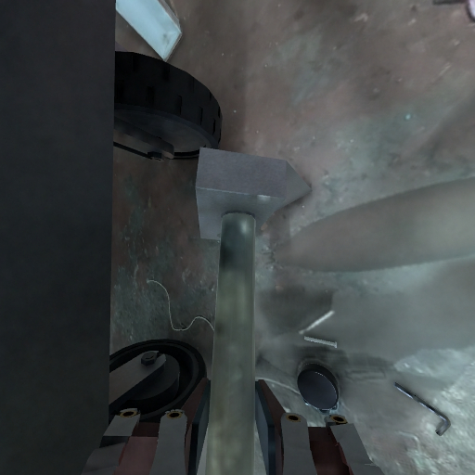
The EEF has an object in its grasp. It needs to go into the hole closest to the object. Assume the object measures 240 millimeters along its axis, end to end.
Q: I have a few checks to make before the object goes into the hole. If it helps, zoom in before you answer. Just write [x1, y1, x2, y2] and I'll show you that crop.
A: [130, 160, 340, 370]
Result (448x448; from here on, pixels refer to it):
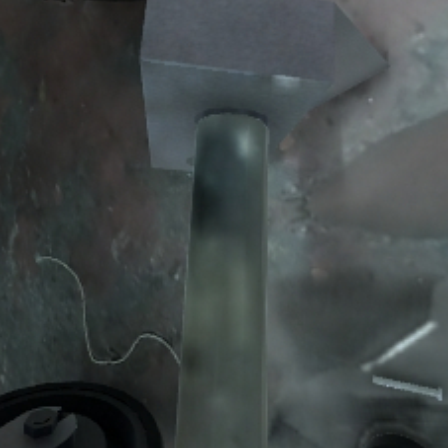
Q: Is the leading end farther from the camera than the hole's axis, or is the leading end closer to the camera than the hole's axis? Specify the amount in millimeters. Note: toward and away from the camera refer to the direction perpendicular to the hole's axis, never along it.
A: Can't tell exactly from this view: probably between 13.0 mm closer and 4.0 mm closer. I'd look again from closer, or from another side.
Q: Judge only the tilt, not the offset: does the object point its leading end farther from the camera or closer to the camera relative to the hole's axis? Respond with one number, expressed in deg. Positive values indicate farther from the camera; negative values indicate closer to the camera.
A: 0
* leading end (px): x=232, y=125
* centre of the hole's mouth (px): x=232, y=122
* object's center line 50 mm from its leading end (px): x=224, y=256
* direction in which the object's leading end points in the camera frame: [0.06, -0.96, 0.26]
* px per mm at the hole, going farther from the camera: 0.9
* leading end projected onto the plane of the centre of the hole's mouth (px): x=232, y=116
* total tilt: 0°
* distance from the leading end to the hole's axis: 6.5 mm
